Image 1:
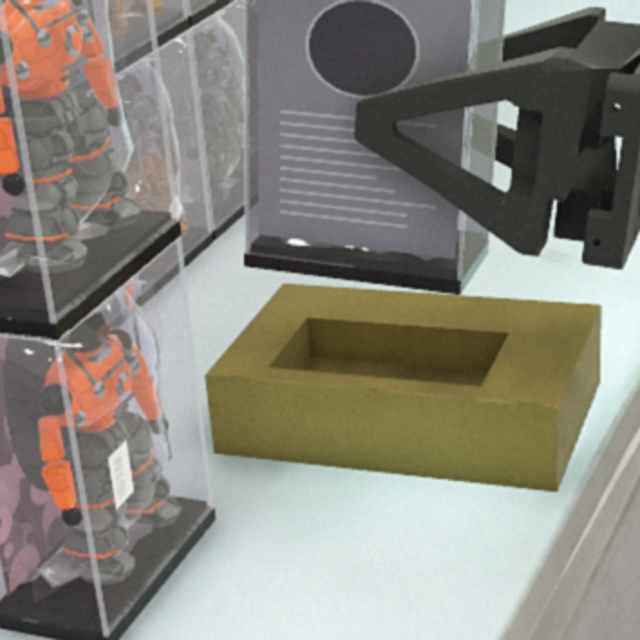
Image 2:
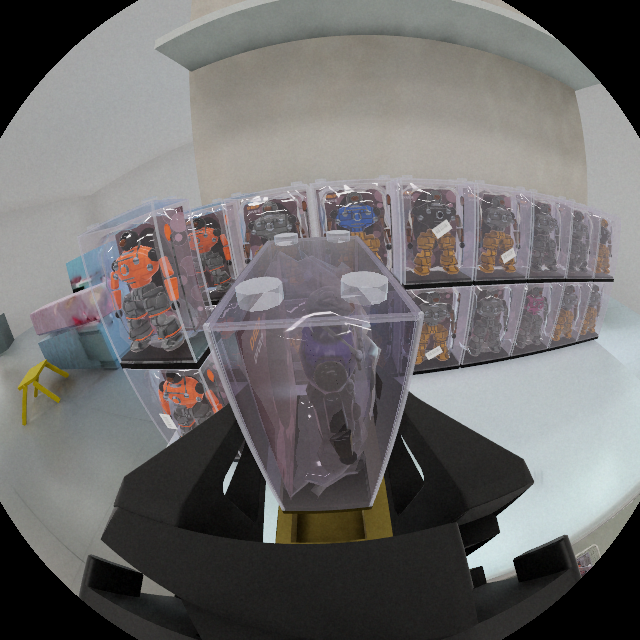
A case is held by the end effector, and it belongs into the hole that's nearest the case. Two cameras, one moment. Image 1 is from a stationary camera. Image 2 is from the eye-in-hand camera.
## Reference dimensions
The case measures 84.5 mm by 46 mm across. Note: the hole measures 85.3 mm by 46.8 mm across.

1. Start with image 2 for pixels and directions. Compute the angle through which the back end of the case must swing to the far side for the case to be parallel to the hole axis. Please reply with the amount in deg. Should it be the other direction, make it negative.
+5

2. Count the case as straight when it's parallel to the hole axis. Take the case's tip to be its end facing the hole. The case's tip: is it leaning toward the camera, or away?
away

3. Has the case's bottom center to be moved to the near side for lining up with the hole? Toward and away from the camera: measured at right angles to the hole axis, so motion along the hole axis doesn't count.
yes

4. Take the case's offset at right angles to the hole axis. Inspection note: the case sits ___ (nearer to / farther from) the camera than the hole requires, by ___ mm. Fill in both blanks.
Farther from, 7 mm

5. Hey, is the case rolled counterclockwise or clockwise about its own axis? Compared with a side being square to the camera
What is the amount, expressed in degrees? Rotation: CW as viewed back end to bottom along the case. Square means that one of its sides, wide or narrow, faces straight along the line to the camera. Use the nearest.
1 degree clockwise

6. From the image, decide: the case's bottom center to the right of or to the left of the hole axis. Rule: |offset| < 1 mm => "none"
right

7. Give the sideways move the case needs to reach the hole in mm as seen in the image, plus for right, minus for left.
-3 mm

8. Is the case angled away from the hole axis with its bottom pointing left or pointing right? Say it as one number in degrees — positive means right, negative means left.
-3

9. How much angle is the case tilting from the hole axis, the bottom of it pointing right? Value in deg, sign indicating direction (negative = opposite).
-3
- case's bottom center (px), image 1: (367, 260)
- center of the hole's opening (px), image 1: (389, 350)
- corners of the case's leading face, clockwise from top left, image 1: (244, 266), (284, 228), (488, 253), (460, 295)
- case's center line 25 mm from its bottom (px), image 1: (369, 198)
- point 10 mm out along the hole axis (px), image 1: (388, 327)
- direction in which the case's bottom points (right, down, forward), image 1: [0.01, 0.89, 0.46]
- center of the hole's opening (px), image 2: (326, 486)
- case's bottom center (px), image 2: (324, 449)
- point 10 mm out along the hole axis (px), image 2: (325, 480)
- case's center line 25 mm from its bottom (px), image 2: (322, 426)
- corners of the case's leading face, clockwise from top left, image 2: (290, 401), (353, 398), (371, 509), (283, 513)
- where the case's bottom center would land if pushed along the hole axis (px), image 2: (329, 477)
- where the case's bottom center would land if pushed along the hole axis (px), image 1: (372, 346)

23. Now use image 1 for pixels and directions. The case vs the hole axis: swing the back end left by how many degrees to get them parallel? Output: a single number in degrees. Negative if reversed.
+5

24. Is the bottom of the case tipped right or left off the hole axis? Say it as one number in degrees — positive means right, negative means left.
-5
